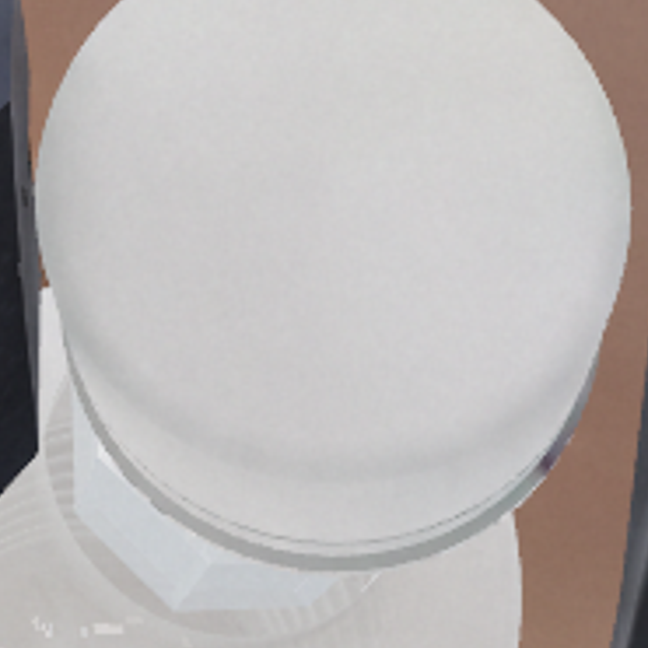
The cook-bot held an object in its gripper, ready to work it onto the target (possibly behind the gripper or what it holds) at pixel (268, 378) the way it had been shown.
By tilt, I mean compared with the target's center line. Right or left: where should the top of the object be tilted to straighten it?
right
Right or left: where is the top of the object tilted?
left
